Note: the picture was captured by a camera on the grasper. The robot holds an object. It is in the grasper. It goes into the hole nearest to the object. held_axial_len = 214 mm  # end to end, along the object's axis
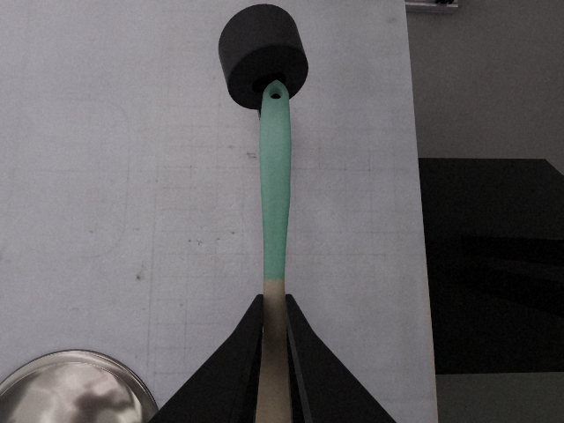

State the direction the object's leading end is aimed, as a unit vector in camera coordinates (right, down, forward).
[0.00, -1.00, 0.08]
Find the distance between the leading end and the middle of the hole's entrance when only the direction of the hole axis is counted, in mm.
1.4 mm
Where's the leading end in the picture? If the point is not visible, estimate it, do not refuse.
(276, 83)
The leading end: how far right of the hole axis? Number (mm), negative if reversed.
4.1
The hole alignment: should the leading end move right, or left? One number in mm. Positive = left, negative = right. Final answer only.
4.1
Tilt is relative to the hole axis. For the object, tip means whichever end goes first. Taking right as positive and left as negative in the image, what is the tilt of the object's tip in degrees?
15°
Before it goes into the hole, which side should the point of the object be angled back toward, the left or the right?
It should be angled back toward the left.
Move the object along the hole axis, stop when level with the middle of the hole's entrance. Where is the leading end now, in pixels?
(275, 81)
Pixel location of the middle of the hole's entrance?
(268, 83)
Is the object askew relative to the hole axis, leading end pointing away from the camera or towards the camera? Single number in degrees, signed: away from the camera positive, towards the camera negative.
3
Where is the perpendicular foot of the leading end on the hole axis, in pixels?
(269, 85)
